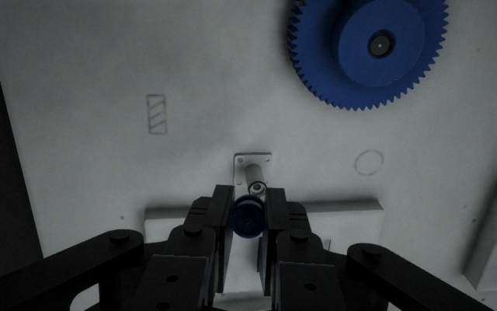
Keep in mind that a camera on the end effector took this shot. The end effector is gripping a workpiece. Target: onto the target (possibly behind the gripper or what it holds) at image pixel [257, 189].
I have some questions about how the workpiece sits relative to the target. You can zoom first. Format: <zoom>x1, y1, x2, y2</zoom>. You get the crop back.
<zoom>170, 140, 310, 280</zoom>
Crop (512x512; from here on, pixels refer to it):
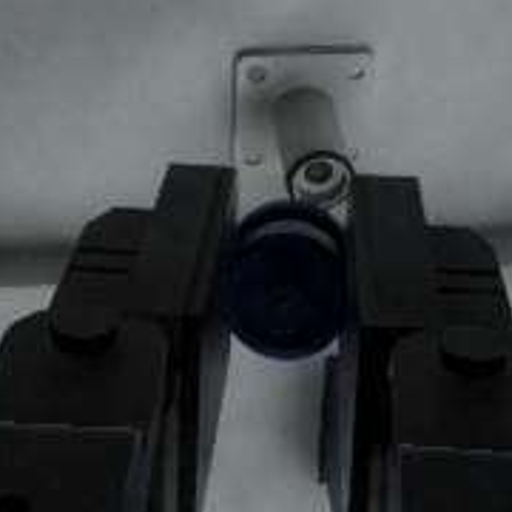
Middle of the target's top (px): (321, 182)
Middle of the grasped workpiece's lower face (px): (290, 262)
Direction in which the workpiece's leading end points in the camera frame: [0.03, -0.10, 0.99]
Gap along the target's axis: 2.11 cm
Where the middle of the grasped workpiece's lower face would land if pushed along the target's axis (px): (266, 153)
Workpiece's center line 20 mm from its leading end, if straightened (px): (317, 390)

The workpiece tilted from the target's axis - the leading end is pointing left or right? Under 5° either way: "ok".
ok

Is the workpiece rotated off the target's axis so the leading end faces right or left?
Right

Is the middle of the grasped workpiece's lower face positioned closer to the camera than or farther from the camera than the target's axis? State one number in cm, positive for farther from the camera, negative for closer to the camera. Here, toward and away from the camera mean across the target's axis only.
-0.59

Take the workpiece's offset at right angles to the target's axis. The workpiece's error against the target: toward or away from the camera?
Toward

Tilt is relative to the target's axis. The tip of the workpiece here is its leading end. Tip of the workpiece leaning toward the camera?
No
